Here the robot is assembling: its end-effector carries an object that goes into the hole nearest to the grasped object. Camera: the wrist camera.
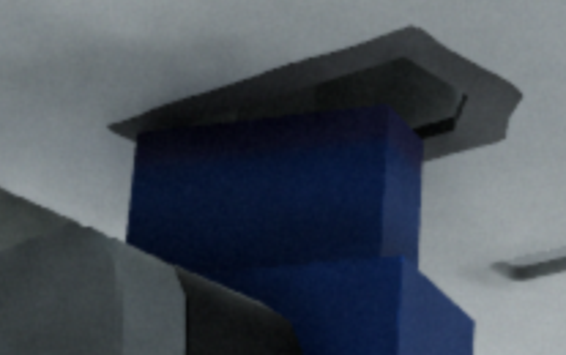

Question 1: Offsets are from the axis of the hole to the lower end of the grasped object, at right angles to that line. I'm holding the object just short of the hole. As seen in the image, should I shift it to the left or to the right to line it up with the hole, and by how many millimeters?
To the right, 3 mm
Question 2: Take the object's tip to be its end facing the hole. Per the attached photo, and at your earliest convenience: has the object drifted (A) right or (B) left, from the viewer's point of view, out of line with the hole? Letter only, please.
B
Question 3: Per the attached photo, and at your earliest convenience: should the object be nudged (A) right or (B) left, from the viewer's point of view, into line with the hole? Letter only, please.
A
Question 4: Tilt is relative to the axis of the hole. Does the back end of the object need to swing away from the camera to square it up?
No
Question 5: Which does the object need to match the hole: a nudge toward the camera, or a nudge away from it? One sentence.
It needs a nudge toward the camera.
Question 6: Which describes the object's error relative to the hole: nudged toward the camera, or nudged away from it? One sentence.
It's nudged away from the camera.
